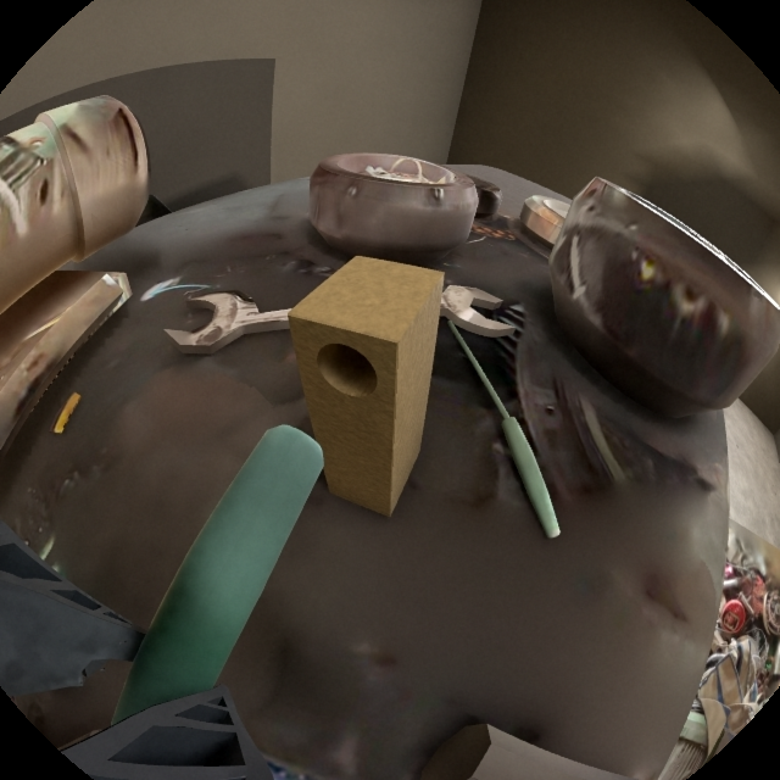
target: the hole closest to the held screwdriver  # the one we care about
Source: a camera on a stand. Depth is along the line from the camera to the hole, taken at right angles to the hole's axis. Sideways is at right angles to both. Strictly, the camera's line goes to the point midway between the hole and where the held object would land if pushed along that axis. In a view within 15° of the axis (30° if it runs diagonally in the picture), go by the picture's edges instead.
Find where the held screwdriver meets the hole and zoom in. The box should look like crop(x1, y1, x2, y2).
crop(100, 310, 480, 690)
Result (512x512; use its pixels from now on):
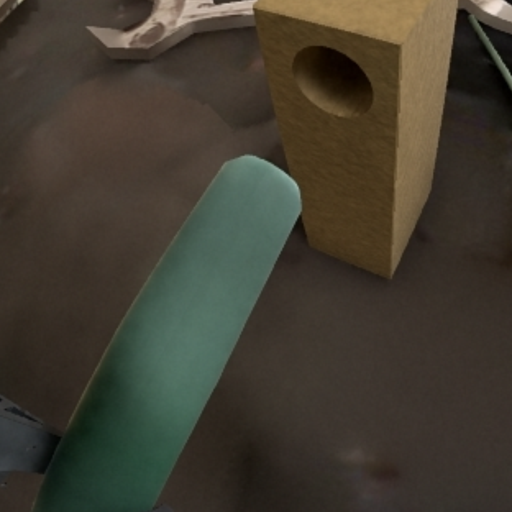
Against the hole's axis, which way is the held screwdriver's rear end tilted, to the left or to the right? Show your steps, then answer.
Leading end at x=273, y=169
50 mm back along its center line: x=120, y=445
If it were straight, that would be at x=91, y=446
The difference has a component of 25.9 px to the right
At about 7.48 px/mm, that's 25.9 / 7.48 = 3.5 mm
Its rear end leans asin(3.5 / 50) = 4° that way, so its leading end points to the left
Answer: Right
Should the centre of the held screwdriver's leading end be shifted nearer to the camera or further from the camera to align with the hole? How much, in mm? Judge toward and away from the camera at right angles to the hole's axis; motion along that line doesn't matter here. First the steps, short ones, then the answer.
Leading end at x=273, y=169, hole at x=331, y=83
Gap along the axis ≈ 20.6 mm
Pushed straight in, it lands at x=333, y=87
Its miss has a component of 2.2 px further from the camera
Scale that way ≈ 3.43 px/mm
Offset = 2.2 / 3.43 = 0.6 mm
Answer: Nearer, 0.6 mm
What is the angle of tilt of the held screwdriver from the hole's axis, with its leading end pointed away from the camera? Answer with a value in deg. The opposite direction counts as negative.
-8
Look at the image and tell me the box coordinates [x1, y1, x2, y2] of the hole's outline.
[292, 45, 373, 117]
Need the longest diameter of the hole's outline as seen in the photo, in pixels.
92 px
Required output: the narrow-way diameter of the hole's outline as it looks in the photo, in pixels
58 px
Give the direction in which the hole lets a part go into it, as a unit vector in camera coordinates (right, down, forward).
[0.38, -0.66, 0.65]
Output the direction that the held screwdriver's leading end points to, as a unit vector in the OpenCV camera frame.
[0.39, -0.76, 0.52]
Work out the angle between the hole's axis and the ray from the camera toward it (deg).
51°
